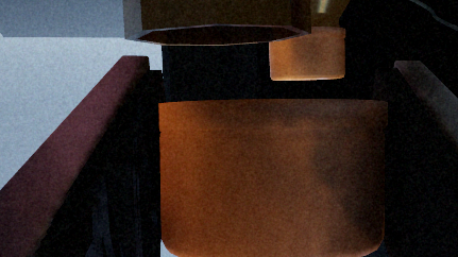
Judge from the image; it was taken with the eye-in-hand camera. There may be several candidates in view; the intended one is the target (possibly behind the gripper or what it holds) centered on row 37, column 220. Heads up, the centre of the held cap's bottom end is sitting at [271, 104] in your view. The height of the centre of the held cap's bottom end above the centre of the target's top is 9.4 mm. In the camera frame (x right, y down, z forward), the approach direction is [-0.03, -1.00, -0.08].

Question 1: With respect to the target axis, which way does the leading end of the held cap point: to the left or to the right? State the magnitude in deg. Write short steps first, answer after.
Leading end at [271, 104]
10 mm back along its center line: [272, 177]
If it were straight, that would be at [273, 177]
The difference has a component of 1.8 px to the left
At about 7.3 px/mm, that's 1.8 / 7.3 = 0.2 mm
Its rear end leans asin(0.2 / 10) = 1° that way, so its leading end points to the right
So: Right, 1°
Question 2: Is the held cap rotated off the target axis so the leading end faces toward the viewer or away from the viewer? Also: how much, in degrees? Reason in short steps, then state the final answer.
Leading end at [271, 104]
10 mm back along its center line: [272, 177]
If it were straight, that would be at [273, 177]
The difference has a component of 0.6 px toward the viewer
At about 1.13 px/mm, that's 0.6 / 1.13 = 0.5 mm
Its rear end leans asin(0.5 / 10) = 3° that way, so its leading end points away from the viewer
So: Away, 3°
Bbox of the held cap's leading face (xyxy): [154, 98, 386, 107]
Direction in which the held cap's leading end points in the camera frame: [-0.01, -1.00, -0.03]
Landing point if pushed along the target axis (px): [268, 33]
